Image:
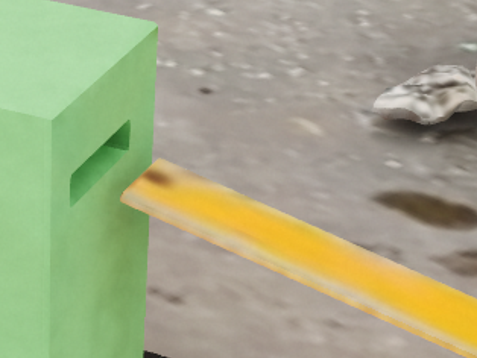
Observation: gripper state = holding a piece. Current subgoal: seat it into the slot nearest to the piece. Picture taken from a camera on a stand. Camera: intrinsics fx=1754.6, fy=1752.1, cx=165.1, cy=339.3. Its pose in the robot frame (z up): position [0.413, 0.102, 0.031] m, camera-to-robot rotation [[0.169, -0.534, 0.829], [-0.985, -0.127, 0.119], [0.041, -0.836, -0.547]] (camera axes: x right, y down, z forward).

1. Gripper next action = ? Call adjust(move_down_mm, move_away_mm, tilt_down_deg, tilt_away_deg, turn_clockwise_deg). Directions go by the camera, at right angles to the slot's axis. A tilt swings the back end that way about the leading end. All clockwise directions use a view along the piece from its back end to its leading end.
adjust(-0.7, -3.5, -11, -8, -7)
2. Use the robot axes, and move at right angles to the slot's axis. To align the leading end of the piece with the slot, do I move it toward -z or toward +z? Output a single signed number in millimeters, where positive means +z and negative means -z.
2
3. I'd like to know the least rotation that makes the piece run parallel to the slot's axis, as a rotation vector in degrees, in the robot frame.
[-13, 3, -1]
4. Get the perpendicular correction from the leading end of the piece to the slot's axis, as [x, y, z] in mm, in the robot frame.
[-2.7, 0.6, 2.3]
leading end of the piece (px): [138, 178]
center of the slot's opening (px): [100, 162]
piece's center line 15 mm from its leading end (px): [277, 239]
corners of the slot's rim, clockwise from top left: [70, 175], [130, 117], [129, 149], [69, 209]
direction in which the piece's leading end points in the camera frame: [-0.90, -0.41, 0.15]
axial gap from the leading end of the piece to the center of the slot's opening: 3 mm
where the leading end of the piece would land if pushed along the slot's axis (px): [111, 171]
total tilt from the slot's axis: 13.1 deg
